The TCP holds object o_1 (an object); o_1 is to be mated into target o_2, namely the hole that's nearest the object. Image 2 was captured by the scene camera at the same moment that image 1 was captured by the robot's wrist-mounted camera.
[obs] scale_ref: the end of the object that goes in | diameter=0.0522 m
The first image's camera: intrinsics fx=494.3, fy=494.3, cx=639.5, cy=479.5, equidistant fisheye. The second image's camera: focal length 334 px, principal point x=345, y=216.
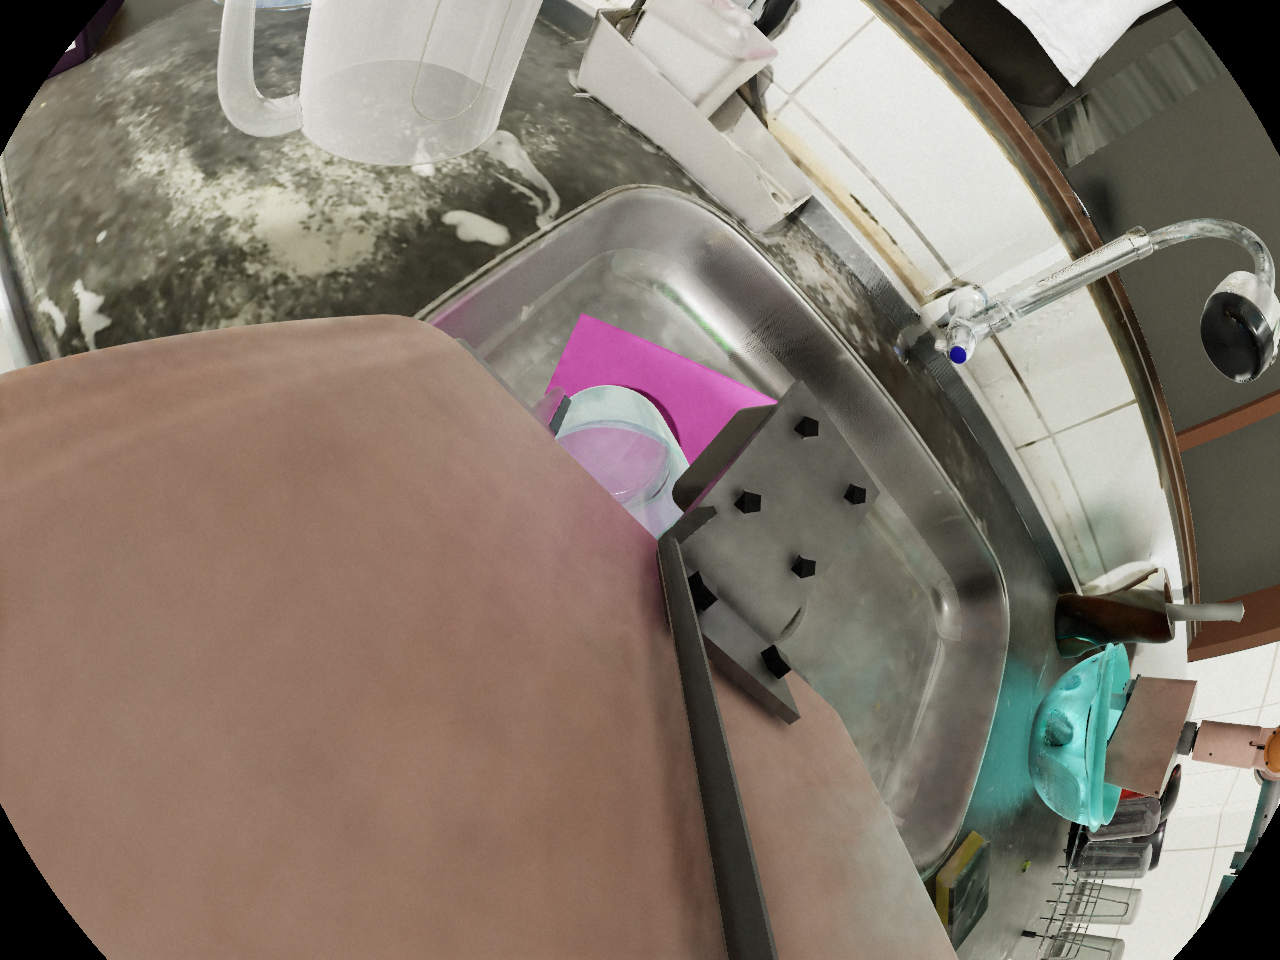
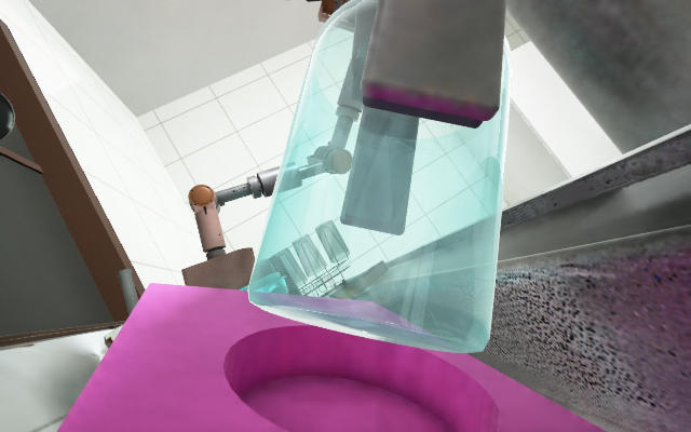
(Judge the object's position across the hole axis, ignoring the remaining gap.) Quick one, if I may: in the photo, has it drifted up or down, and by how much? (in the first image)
Up, 3.2 mm
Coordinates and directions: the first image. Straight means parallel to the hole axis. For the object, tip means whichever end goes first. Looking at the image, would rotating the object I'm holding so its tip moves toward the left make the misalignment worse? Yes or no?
Yes
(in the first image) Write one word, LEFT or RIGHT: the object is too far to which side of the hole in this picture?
LEFT
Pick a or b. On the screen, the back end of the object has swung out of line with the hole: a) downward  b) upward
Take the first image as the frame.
a
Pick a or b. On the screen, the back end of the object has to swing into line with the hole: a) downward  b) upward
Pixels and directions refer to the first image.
b
